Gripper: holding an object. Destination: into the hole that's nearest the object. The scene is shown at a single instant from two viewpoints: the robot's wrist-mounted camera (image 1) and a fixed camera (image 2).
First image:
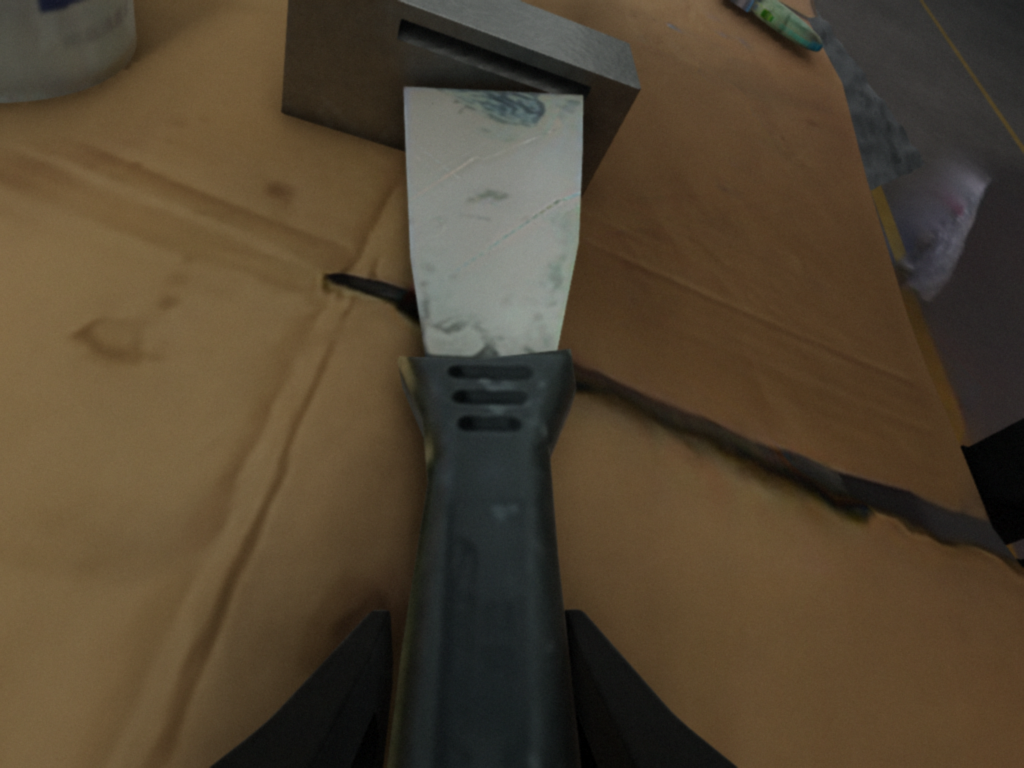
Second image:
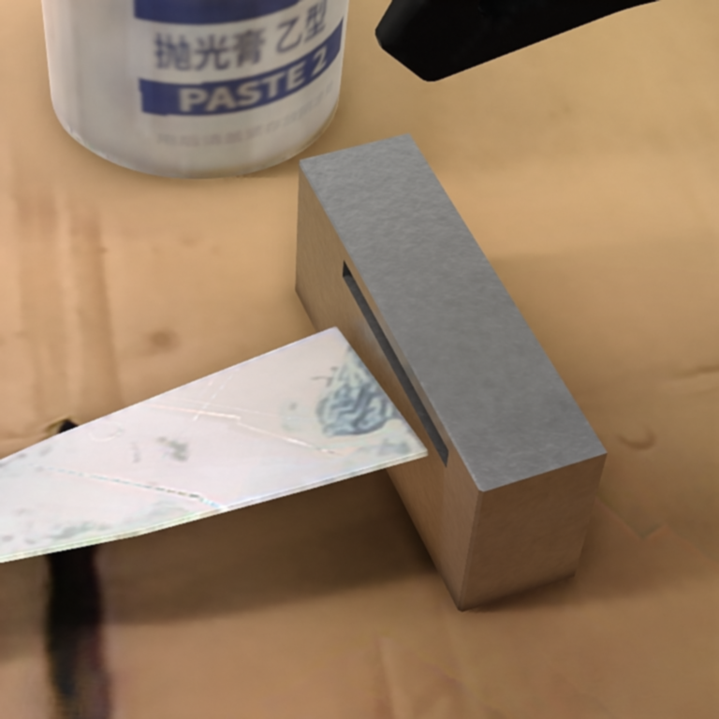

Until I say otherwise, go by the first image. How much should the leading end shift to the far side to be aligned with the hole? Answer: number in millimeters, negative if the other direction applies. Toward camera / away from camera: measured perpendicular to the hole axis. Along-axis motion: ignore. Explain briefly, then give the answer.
The first image: leading end at (493, 92), hole at (497, 64)
The second image: leading end at (380, 386), hole at (392, 359)
Let g be the gap along the axis, d the offset away from the first image's camera, and s the offset to the right in the first image
s ≈ -1.0 mm
In the first image it looks 7.0 mm out along the axis: 0.45 g + 0.89 d + 0.01 s = 7.0
In the second image it looks 4.1 mm out along the axis: 0.95 g + 0.17 d - 0.25 s = 4.1
Solving: g = 2.9 mm, d = 6.4 mm
Final answer: -6.4
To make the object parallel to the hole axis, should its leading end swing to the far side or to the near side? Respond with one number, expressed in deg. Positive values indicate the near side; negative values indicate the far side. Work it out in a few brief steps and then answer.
Leading end at (493, 92)
50 mm back along its center line: (491, 213)
If it were straight, that would be at (493, 206)
The difference has a component of 7.7 px to the far side
At about 3.46 px/mm, that's 7.7 / 3.46 = 2.2 mm
Its tail end leans asin(2.2 / 50) = 3° that way, so its leading end points to the near side
Final answer: -3
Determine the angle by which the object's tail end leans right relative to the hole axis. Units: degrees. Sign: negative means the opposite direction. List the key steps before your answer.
Leading end at (493, 92)
50 mm back along its center line: (491, 213)
If it were straight, that would be at (493, 206)
The difference has a component of 1.8 px left
At about 4.25 px/mm, that's 1.8 / 4.25 = 0.4 mm
Its tail end leans asin(0.4 / 50) = 0° that way
Final answer: 0
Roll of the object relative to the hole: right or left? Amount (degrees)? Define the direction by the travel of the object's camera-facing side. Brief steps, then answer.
Across its leading end, its midline runs from (403, 88) to (583, 96)
Matched to the hole, that would run from (405, 62) to (575, 119)
So it's rolled about 17° left
Final answer: 17° left
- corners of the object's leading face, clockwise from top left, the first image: (403, 86), (583, 94), (582, 98), (403, 90)
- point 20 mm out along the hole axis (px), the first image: (497, 103)
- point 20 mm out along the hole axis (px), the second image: (302, 385)
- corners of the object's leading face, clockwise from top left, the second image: (336, 325), (429, 450), (429, 455), (336, 330)
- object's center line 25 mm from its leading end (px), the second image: (268, 423)
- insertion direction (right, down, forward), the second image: [0.92, -0.26, 0.28]
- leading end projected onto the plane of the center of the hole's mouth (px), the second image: (393, 383)
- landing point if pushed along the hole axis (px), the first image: (493, 86)
